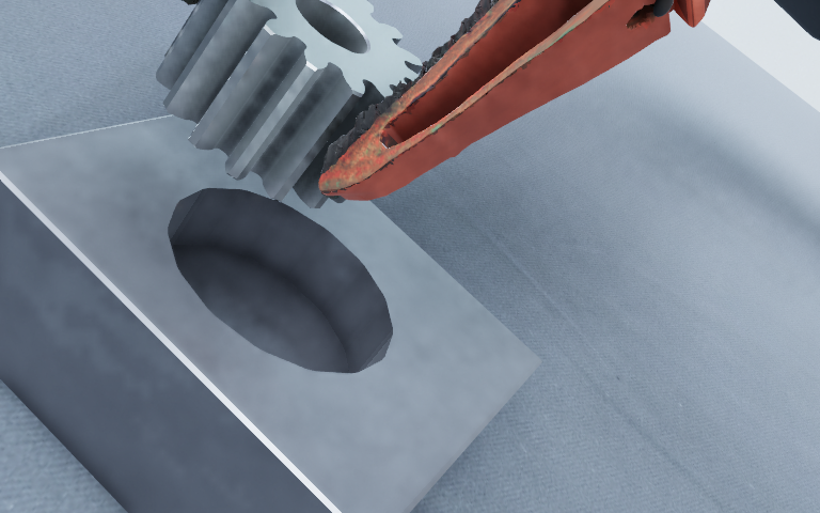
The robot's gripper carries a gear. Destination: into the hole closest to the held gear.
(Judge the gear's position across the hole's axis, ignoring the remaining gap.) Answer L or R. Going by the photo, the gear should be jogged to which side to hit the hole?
R

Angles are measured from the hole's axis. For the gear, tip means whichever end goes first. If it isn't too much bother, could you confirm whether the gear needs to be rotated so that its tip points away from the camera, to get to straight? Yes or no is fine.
No

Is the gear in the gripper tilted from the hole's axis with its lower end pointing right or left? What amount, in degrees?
Left, 3 deg

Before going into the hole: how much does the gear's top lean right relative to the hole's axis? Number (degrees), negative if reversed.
+3

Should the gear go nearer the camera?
Yes

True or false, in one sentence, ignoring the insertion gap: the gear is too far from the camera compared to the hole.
True, it is too far from the camera.
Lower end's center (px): (259,126)
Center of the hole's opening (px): (286,275)
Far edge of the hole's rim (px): (316,221)
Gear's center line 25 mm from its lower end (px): (332,23)
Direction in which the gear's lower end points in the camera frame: [-0.59, 0.66, 0.47]
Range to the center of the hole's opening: 18.4 cm

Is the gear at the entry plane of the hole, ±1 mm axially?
No
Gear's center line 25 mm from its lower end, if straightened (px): (328,18)
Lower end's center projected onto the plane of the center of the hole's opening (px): (224,180)
